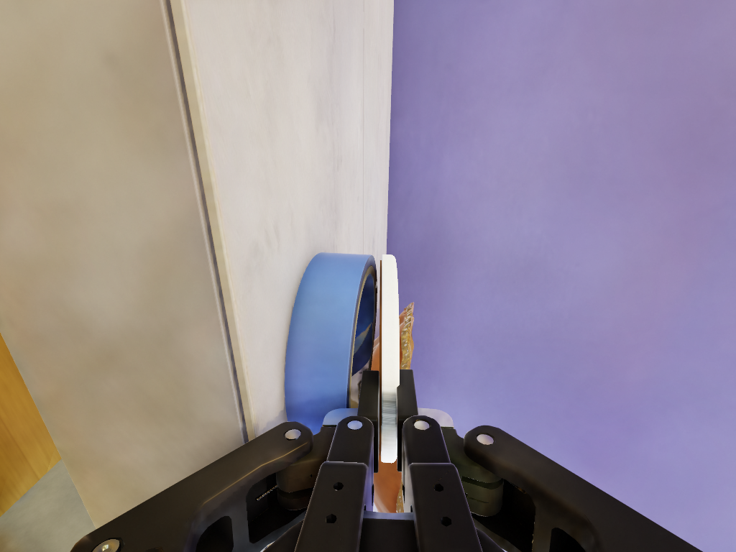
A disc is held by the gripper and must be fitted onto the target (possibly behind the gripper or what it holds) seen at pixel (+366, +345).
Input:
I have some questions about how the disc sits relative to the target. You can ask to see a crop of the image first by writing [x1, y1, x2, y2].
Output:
[210, 150, 560, 500]
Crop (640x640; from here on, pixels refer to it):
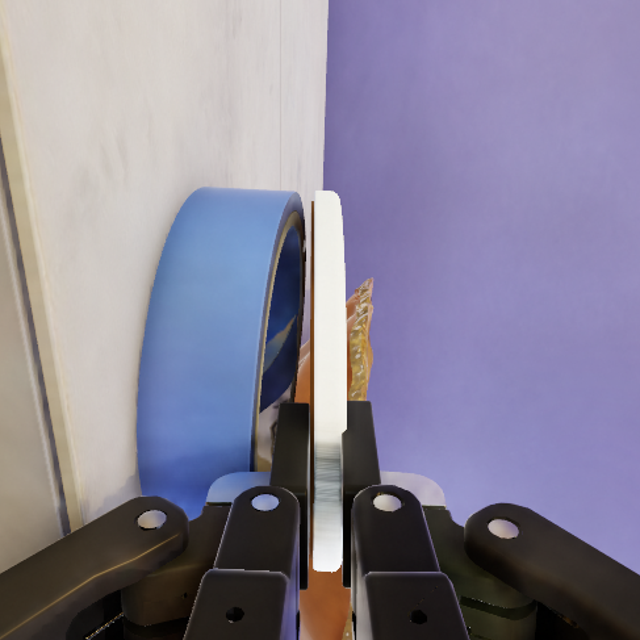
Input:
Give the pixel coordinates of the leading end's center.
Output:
(310, 370)
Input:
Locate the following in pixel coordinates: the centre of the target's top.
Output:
(285, 357)
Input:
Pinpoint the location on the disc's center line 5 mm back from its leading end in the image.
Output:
(327, 370)
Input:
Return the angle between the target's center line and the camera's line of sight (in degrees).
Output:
83°
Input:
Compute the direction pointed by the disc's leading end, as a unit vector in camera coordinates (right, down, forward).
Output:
[-1.00, 0.00, 0.03]
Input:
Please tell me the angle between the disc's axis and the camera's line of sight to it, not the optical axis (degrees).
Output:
90°
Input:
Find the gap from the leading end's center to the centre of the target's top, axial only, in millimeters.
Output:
6.6 mm
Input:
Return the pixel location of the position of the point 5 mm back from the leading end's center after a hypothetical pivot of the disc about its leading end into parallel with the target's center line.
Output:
(327, 371)
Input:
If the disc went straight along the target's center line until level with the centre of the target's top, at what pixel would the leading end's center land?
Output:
(288, 367)
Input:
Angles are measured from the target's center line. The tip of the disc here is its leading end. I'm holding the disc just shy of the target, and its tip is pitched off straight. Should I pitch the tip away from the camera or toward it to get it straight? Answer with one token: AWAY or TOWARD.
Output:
AWAY
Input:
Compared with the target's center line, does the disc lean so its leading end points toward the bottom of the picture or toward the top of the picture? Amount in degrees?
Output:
Down, 5°
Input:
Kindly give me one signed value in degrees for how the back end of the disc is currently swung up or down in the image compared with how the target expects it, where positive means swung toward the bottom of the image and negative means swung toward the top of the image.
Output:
-5°
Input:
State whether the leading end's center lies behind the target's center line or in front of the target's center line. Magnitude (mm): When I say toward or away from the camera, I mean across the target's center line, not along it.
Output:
Hard to tell from this view: probably between 3.0 mm behind and 16.0 mm behind. A closer look or another angle would help.
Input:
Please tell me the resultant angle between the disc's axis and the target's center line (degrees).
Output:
7°
